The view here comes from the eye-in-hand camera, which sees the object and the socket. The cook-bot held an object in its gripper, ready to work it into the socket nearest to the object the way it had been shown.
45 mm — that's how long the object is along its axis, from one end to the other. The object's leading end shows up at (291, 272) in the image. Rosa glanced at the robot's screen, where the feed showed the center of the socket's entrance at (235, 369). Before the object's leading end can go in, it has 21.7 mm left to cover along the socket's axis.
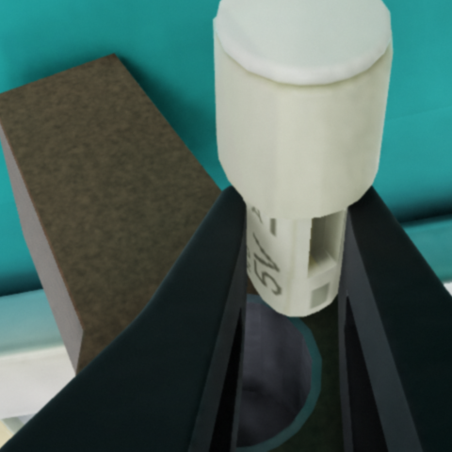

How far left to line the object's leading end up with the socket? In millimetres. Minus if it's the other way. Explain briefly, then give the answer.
Leading end at (291, 272), socket at (235, 369)
Gap along the axis ≈ 21.7 mm
Pushed straight in, it lands at (288, 361)
Its miss has a component of 52.9 px right
Scale that way ≈ 6.66 px/mm
Offset = 52.9 / 6.66 = 7.9 mm
Answer: 7.9

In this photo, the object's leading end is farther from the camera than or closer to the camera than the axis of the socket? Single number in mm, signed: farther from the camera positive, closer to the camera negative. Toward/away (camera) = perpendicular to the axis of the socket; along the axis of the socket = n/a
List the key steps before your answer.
Leading end at (291, 272), socket at (235, 369)
Gap along the axis ≈ 21.7 mm
Pushed straight in, it lands at (288, 361)
Its miss has a component of 8.1 px farther from the camera
Scale that way ≈ 6.36 px/mm
Offset = 8.1 / 6.36 = 1.3 mm
Answer: 1.3
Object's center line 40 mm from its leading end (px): (302, 45)
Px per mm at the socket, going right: 6.7
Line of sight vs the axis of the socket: 30°
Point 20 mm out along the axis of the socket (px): (233, 288)
